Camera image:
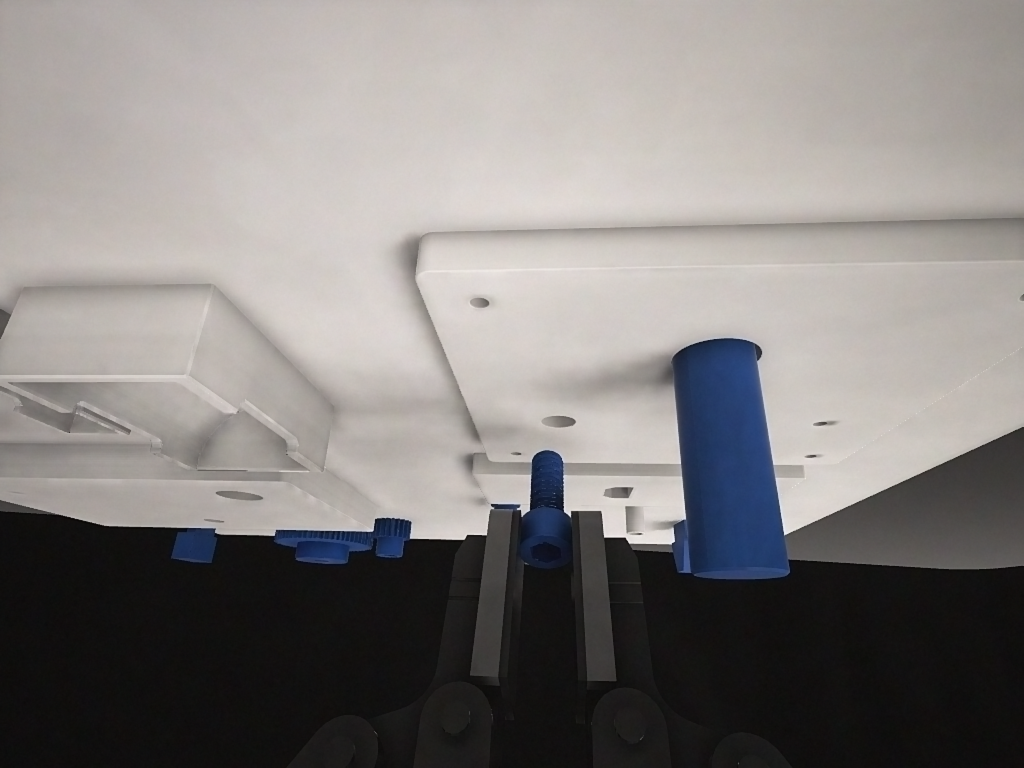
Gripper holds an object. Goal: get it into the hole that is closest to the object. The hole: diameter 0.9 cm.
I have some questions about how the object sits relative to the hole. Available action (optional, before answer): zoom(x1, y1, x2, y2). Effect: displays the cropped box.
zoom(440, 390, 640, 590)
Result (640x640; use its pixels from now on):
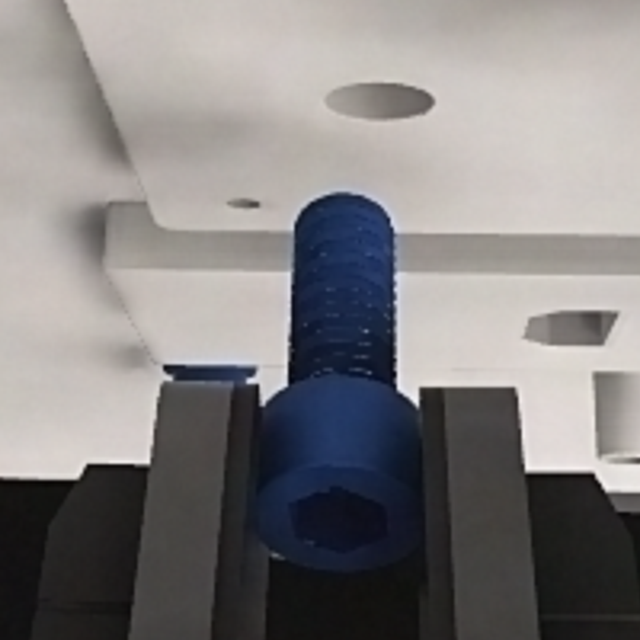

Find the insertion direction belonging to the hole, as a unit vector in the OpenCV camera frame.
[0.03, -0.91, 0.40]

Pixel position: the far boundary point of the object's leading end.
[344, 262]

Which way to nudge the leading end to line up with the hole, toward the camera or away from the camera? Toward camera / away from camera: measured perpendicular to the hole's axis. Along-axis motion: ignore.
Toward

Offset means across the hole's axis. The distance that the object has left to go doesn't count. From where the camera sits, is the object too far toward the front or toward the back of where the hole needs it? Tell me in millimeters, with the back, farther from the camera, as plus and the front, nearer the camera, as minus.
+1.7 mm

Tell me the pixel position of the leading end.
[344, 228]

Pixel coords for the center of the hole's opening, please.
[378, 103]

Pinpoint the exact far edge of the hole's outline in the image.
[378, 121]

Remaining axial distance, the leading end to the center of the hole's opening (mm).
10.4 mm

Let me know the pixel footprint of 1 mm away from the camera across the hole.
4.1

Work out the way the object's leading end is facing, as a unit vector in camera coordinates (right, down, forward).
[0.06, -0.63, 0.78]

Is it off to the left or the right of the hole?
left

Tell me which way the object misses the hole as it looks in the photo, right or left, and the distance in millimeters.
Left, 2.8 millimeters

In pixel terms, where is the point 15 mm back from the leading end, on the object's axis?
[341, 372]

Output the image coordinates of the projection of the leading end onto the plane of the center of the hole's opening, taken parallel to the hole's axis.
[345, 109]

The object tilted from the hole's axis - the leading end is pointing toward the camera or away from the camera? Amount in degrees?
27.2 degrees away

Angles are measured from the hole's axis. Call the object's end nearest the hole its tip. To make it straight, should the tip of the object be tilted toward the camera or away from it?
The tip should be tilted 27.2° toward the camera.
